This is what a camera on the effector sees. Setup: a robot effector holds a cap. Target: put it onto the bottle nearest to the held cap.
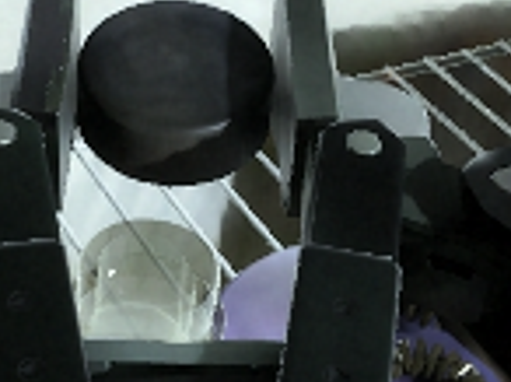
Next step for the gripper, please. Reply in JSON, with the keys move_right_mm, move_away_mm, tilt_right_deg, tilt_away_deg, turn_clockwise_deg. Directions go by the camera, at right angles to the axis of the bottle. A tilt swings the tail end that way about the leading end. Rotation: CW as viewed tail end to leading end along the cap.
{"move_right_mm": -0.2, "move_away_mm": 2.0, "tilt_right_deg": 4, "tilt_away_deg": 10, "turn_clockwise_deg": 0}
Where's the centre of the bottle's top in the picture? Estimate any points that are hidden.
(151, 261)
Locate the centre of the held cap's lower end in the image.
(173, 114)
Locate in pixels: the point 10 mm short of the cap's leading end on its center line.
(176, 67)
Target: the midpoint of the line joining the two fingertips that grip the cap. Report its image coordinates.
(175, 3)
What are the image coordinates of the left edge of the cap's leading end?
(77, 104)
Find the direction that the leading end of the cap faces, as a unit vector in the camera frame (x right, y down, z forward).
[-0.04, 0.69, 0.72]
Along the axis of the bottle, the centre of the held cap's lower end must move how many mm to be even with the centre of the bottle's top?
33.2 mm
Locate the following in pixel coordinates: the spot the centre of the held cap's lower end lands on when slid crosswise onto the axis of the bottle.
(173, 106)
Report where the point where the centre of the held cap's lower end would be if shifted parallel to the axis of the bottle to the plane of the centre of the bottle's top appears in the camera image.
(151, 269)
